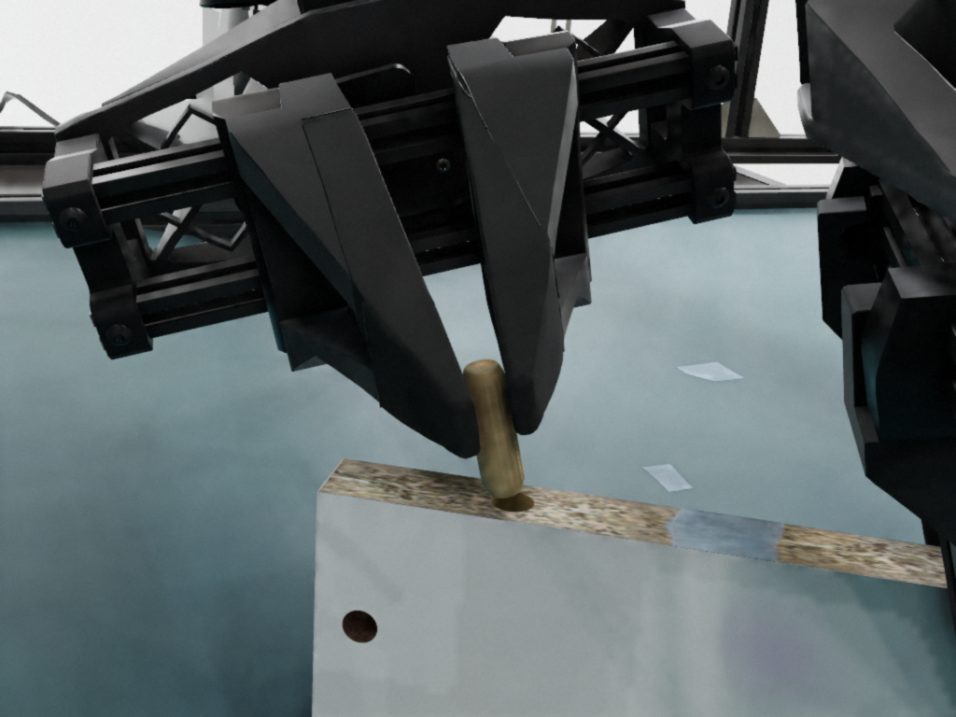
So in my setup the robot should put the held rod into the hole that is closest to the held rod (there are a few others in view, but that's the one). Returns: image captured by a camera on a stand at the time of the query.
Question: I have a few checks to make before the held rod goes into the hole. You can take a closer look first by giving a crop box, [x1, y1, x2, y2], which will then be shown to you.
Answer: [400, 310, 660, 570]
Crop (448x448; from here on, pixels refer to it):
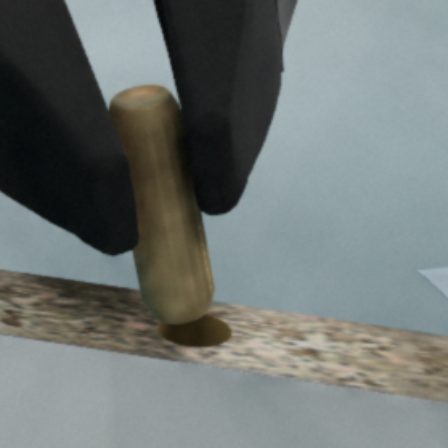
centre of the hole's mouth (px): (194, 330)
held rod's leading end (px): (182, 310)
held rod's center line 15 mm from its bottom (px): (157, 182)
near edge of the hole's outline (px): (192, 348)
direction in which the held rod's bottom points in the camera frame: [0.18, 0.91, 0.37]
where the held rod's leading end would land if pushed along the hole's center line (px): (179, 338)

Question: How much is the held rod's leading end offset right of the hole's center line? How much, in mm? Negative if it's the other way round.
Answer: -1.4

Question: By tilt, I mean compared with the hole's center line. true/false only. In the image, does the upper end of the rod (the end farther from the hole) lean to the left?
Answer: true

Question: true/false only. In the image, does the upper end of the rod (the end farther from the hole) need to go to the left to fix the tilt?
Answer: false

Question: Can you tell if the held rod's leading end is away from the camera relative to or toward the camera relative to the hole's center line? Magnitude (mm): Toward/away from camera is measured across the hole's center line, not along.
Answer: 2.1 mm toward

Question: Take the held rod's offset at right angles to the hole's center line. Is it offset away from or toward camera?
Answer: Toward

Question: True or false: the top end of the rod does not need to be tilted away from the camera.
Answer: False

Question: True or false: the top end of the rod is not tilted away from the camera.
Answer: True
